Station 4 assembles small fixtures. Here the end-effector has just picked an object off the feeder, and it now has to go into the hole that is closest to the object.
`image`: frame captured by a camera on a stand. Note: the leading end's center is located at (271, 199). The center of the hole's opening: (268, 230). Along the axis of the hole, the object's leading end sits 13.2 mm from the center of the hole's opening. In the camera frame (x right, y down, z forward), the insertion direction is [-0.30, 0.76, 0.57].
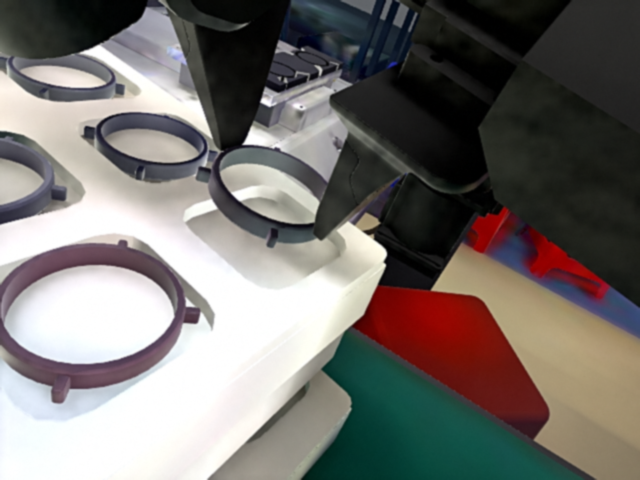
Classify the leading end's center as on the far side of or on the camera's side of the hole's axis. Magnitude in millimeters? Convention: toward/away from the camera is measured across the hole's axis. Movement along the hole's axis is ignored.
0.8 mm to the far side

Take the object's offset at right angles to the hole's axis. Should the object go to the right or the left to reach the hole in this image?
The right

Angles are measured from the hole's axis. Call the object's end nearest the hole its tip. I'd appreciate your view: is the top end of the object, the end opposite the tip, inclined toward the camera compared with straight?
Yes

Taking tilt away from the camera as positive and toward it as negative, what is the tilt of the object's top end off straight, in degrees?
-2.8°

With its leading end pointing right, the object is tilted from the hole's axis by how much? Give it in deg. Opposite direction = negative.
-5.5

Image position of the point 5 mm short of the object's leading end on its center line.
(275, 188)

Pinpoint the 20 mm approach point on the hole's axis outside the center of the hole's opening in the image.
(282, 186)

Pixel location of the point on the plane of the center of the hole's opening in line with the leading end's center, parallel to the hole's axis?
(262, 227)
